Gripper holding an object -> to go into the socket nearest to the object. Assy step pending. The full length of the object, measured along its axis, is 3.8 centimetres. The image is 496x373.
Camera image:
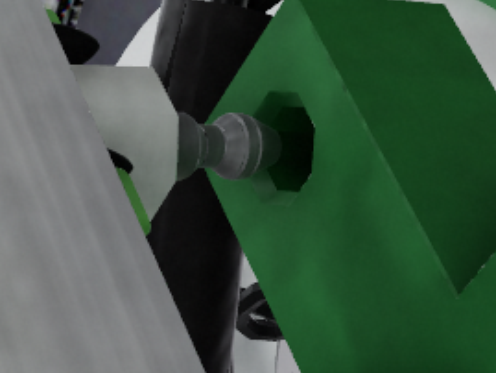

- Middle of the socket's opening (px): (279, 148)
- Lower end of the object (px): (272, 146)
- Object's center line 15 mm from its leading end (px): (153, 145)
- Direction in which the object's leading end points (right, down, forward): [0.88, -0.03, 0.48]

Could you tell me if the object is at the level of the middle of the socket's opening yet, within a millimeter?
Yes
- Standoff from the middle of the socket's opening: 1 mm
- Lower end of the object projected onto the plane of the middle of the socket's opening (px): (278, 147)
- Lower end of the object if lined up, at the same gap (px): (273, 148)

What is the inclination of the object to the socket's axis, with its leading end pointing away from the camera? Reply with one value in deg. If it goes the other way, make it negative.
1

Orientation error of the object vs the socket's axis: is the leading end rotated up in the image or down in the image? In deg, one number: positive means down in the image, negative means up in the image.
-2

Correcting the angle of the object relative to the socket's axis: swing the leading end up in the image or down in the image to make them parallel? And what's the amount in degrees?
2° down
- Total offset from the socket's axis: 0 mm
